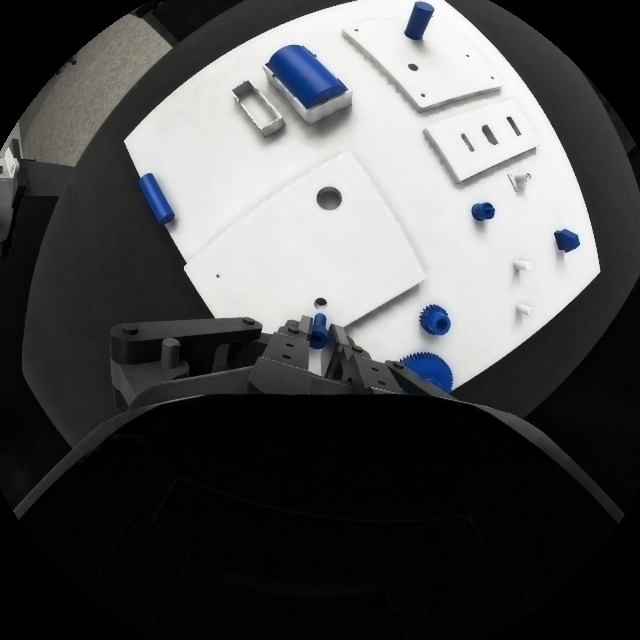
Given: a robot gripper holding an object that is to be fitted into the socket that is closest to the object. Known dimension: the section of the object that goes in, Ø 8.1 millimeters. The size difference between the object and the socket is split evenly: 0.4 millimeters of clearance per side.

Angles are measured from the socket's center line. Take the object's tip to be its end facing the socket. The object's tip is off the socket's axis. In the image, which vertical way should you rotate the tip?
Down
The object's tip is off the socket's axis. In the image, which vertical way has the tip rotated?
Up
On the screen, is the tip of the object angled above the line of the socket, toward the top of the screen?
Yes
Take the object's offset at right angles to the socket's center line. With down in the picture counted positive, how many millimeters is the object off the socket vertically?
8 mm
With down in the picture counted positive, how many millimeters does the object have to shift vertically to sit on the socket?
-8 mm
